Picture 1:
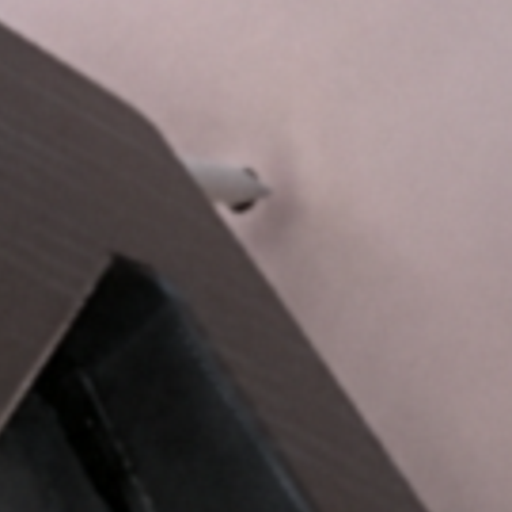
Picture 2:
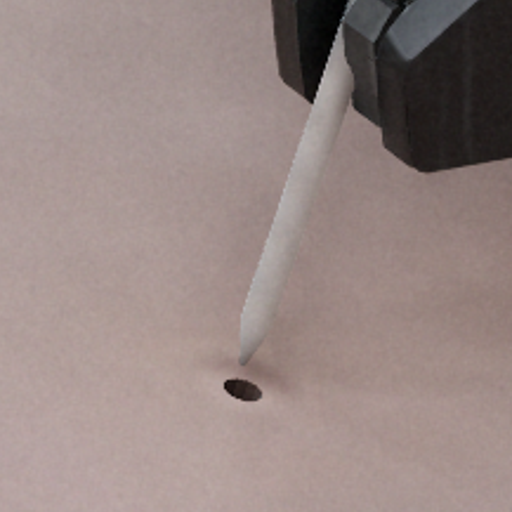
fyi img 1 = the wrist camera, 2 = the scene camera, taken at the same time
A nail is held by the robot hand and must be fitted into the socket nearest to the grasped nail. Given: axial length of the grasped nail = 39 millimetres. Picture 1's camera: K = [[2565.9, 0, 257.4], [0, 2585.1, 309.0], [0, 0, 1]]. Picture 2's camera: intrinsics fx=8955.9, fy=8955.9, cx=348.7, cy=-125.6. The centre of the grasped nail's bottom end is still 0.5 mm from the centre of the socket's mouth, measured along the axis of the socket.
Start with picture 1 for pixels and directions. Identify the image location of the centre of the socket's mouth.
[240, 189]
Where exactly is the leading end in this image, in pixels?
[269, 192]
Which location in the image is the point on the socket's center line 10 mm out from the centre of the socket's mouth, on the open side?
[117, 166]
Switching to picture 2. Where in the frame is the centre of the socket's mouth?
[242, 390]
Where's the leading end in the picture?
[242, 364]
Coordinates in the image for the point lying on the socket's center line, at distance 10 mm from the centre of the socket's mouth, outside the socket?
[288, 250]
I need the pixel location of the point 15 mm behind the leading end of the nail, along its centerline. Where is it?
[313, 156]
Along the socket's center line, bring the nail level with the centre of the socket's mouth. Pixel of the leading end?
[240, 370]
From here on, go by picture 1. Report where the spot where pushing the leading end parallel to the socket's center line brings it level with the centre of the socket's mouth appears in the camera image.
[274, 193]
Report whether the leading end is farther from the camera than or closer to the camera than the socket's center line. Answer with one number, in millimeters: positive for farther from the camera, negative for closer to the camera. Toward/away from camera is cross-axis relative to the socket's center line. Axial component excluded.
-2.3
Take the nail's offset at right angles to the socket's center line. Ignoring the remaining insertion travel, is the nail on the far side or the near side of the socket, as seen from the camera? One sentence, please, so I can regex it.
It is on the near side.
